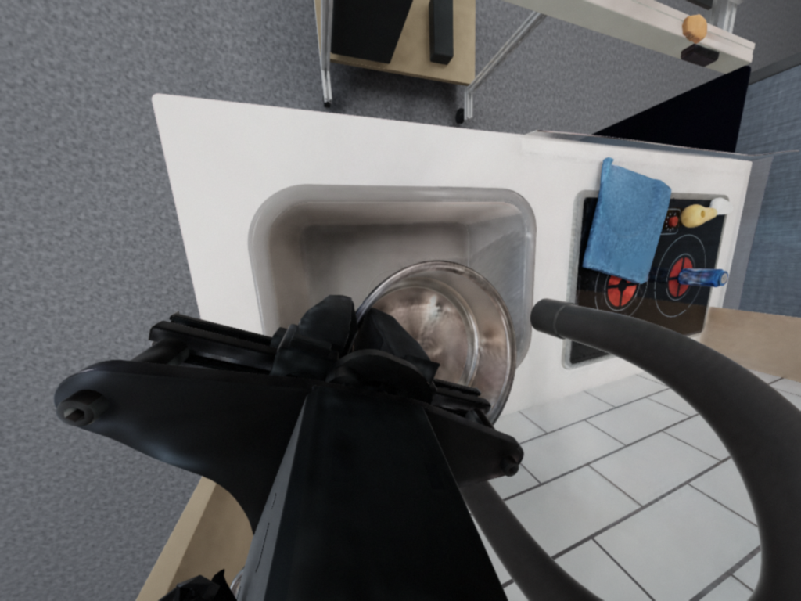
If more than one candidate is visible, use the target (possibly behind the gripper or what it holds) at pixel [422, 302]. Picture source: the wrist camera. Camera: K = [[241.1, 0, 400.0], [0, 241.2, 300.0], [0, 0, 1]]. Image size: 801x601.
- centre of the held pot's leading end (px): (414, 350)
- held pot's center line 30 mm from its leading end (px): (443, 362)
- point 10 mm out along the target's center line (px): (427, 304)
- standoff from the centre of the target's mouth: 57.9 mm

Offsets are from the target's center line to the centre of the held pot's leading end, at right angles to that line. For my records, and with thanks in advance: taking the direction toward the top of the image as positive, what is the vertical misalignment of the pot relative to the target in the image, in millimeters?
-17.2 mm

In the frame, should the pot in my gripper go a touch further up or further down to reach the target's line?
up

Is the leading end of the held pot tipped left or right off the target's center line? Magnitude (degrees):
left, 5 degrees

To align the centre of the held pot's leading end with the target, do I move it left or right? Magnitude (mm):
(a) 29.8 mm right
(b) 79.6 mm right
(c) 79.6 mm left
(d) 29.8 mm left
a

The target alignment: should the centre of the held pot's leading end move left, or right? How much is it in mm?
right, 29.8 mm

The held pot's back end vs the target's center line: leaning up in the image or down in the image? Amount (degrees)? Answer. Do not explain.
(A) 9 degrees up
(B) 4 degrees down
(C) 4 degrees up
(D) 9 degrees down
A

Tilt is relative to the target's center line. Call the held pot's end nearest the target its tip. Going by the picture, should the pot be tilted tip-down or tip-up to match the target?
tip-up
